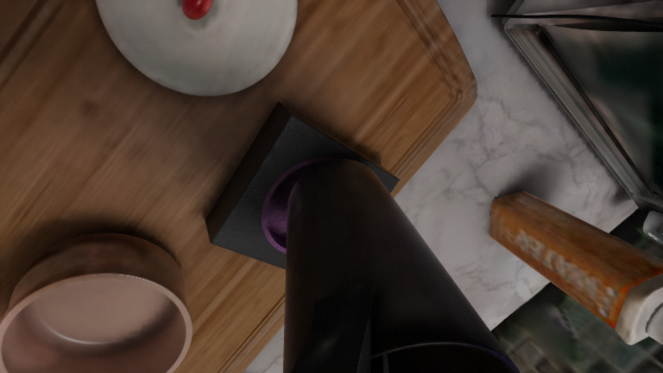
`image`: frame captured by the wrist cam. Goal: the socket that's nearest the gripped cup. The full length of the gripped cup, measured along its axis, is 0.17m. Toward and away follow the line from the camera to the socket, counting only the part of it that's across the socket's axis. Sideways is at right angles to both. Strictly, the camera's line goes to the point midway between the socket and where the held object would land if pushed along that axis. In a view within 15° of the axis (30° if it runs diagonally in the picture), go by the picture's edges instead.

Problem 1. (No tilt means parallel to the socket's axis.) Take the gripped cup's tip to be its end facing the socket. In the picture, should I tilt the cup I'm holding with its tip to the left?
Yes
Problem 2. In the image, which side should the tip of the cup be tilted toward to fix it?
Left
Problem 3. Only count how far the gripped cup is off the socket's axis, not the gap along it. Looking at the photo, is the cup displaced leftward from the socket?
No
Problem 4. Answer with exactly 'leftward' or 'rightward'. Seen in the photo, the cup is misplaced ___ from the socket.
rightward
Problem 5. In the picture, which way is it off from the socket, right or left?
right
